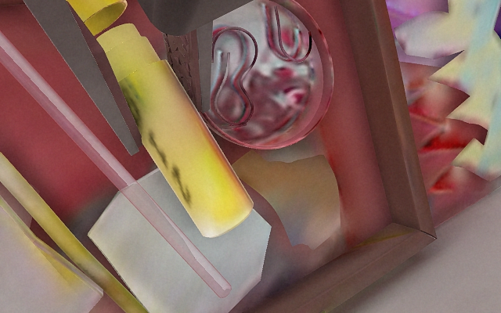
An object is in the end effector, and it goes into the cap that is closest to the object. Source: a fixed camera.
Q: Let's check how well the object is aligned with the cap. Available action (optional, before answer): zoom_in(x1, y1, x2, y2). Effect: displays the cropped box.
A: zoom_in(0, 0, 290, 290)
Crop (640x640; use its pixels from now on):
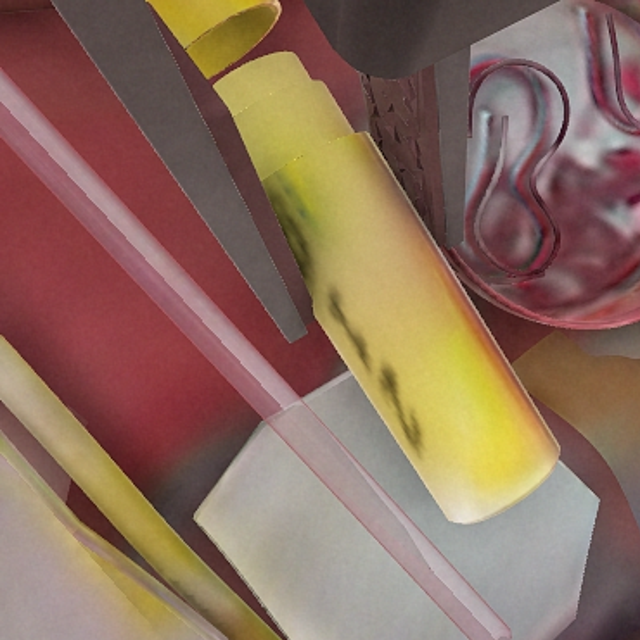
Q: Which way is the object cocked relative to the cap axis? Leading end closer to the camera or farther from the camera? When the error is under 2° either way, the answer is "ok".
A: farther
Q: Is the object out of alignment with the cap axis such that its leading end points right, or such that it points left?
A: right
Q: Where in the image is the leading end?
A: (250, 80)
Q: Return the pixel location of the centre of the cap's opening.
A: (219, 48)
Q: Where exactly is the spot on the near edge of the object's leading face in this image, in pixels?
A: (240, 66)
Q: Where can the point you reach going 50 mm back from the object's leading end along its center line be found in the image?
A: (413, 337)
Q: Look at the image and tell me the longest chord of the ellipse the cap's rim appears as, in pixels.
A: 132 px
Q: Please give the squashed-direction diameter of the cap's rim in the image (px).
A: 39 px
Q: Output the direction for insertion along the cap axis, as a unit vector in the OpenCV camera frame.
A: [-0.58, -0.77, -0.25]
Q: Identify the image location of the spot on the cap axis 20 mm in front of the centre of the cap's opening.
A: (301, 151)
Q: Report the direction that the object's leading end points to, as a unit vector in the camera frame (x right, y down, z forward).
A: [-0.50, -0.85, -0.18]
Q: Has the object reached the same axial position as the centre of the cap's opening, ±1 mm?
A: no
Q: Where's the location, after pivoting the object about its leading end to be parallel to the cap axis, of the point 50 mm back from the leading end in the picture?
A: (439, 317)
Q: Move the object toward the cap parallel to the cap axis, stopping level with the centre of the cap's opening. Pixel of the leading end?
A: (222, 46)
